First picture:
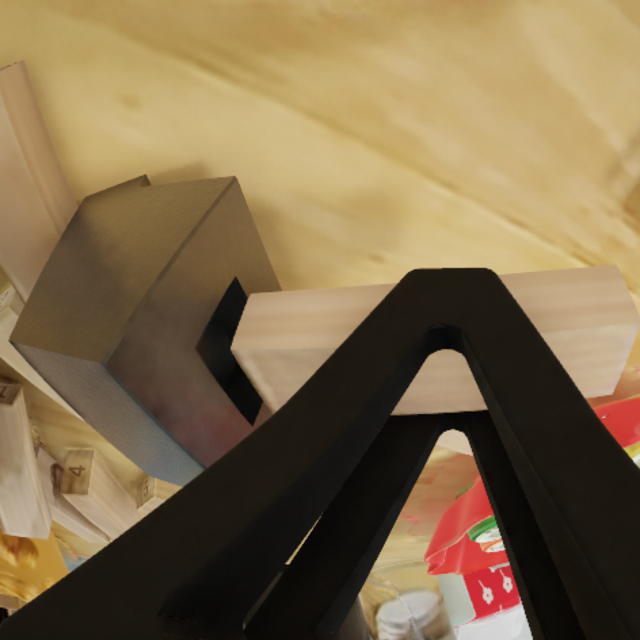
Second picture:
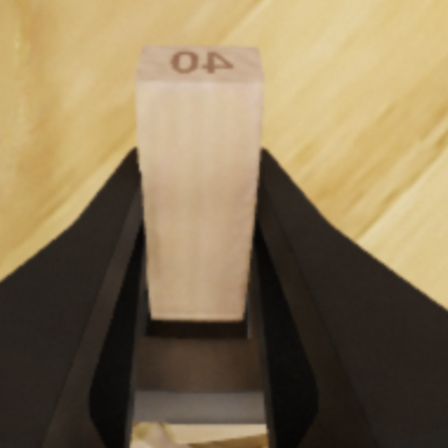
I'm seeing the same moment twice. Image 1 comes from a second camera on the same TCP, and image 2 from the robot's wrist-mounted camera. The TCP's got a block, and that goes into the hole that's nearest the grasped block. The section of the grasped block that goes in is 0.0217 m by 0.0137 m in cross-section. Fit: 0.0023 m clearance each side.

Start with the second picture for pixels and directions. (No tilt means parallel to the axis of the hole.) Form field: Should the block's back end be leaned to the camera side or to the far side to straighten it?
The back end should be leaned 7° to the camera side.

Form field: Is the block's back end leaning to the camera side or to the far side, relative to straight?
The back end leans 7° to the far side.

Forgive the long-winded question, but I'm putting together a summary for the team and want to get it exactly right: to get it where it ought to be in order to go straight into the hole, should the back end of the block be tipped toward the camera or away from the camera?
Toward
